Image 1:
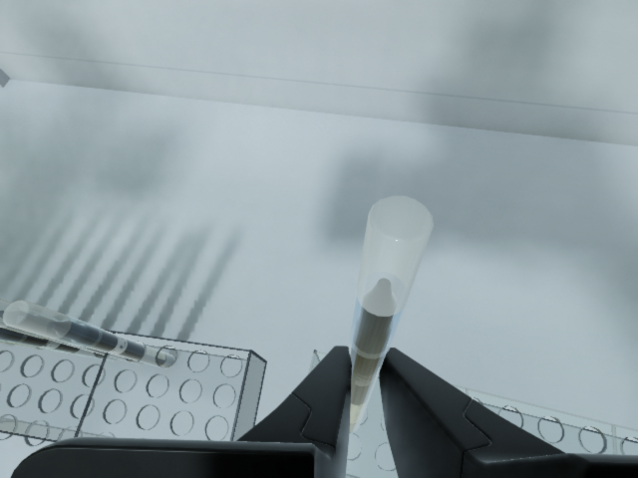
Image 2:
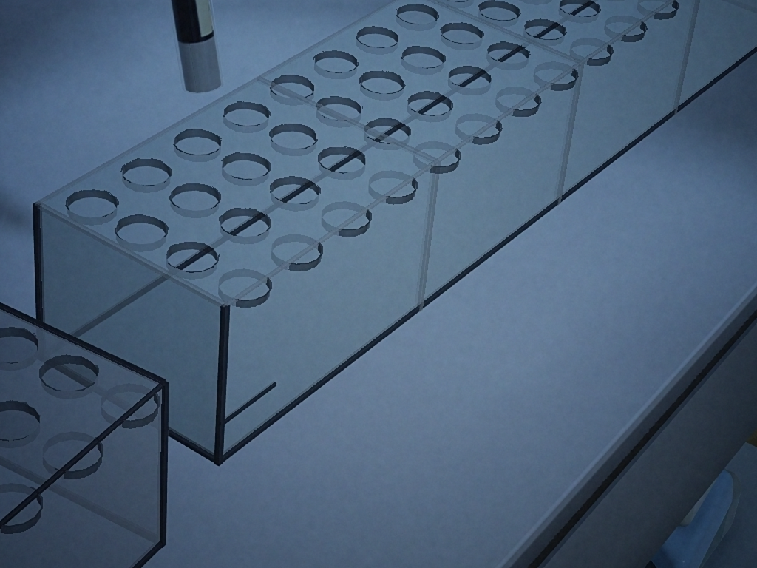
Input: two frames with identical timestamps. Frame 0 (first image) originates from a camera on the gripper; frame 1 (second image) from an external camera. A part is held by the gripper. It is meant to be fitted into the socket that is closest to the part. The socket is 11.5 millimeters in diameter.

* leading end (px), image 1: (349, 420)
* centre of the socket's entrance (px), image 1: (355, 412)
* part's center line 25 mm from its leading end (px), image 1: (353, 404)
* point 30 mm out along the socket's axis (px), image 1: (357, 411)
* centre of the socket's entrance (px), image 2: (195, 197)
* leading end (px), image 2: (203, 85)
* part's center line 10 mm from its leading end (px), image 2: (196, 44)
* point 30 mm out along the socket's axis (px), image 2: (196, 88)
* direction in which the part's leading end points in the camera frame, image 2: [0.10, 0.87, 0.48]
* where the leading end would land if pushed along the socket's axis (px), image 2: (200, 207)
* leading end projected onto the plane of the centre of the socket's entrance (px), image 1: (349, 419)
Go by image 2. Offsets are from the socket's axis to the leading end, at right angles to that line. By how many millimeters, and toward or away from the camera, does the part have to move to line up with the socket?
4.4 mm away from the camera.
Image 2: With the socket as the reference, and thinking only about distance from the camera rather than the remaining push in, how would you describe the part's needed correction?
Further from the camera
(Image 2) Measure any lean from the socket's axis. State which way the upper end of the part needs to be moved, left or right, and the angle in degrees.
Right, 9 degrees
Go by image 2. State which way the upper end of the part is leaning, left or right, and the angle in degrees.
Left, 9 degrees
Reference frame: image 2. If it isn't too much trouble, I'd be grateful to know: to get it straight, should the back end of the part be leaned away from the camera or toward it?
Toward
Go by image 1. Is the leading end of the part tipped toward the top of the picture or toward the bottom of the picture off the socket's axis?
down
